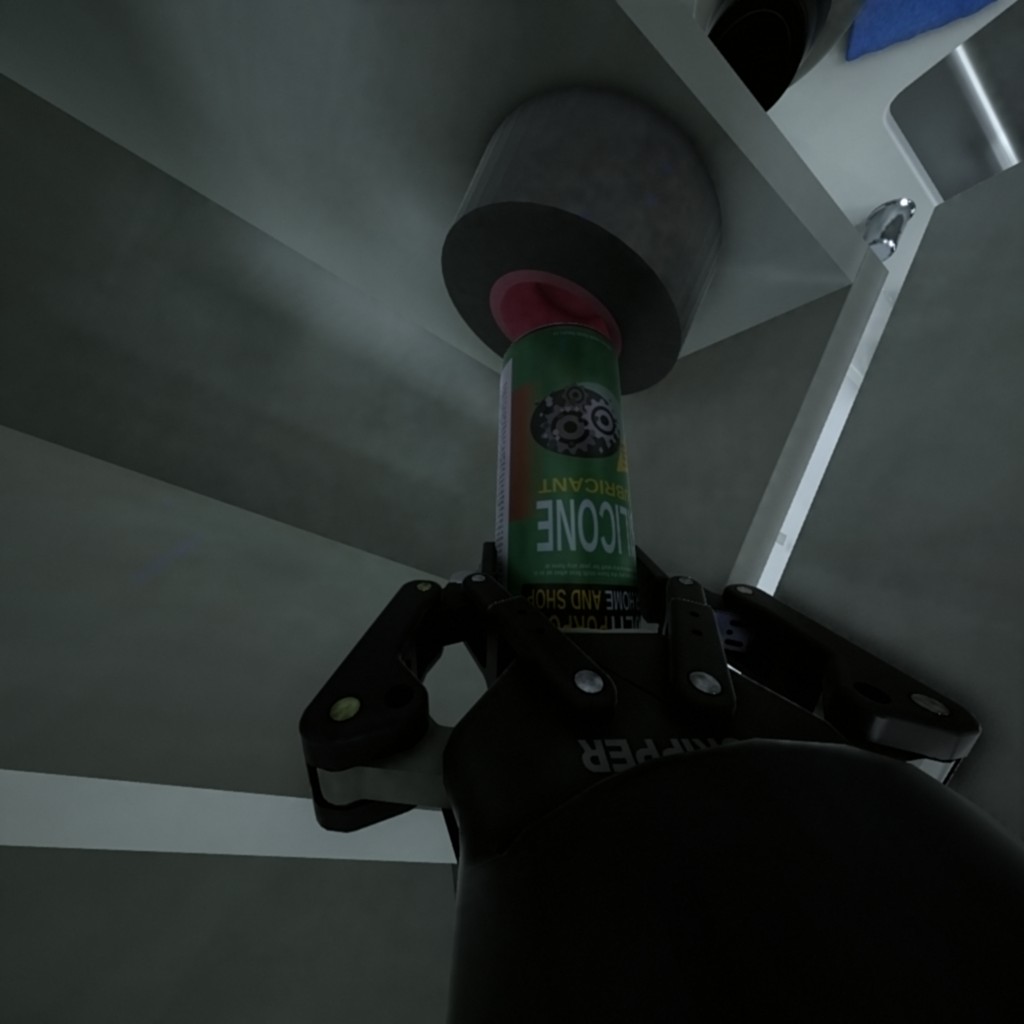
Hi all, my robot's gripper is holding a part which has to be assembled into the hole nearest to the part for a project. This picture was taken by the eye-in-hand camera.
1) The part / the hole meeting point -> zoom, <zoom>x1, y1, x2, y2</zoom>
<zoom>240, 200, 820, 780</zoom>
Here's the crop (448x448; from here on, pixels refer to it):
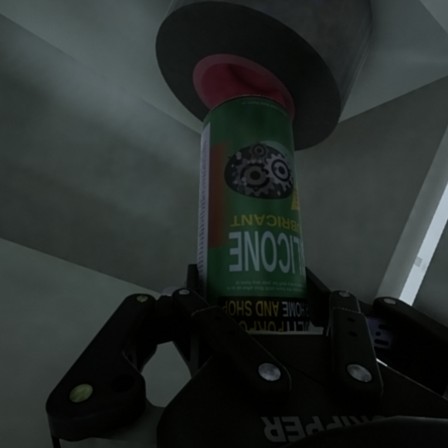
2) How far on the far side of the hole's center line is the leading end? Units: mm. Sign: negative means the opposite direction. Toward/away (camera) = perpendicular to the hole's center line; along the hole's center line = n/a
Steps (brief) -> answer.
Leading end at [245, 129], hole at [242, 101]
Gap along the axis ≈ 20.2 mm
Pushed straight in, it lands at [256, 105]
Its miss has a component of 2.5 px towards the camera
Scale that way ≈ 0.79 px/mm
Offset = 2.5 / 0.79 = 3.2 mm
Answer: -3.2
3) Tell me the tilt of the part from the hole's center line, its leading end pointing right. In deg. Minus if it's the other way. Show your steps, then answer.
Leading end at [245, 129]
50 mm back along its center line: [247, 189]
If it were straight, that would be at [218, 190]
The difference has a component of 24.2 px right
At about 1.38 px/mm, that's 24.2 / 1.38 = 17.5 mm
Its back end leans asin(17.5 / 50) = 20° that way, so its leading end points left
Answer: -20
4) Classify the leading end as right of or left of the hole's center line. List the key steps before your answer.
Leading end at [245, 129], hole at [242, 101]
Gap along the axis ≈ 20.2 mm
Pushed straight in, it lands at [256, 105]
Its miss has a component of 14.5 px right
Scale that way ≈ 1.33 px/mm
Offset = 14.5 / 1.33 = 10.9 mm
Answer: right
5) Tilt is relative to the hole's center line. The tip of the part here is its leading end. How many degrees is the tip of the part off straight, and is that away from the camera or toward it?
18°, away from the camera
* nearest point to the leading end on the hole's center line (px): [231, 125]
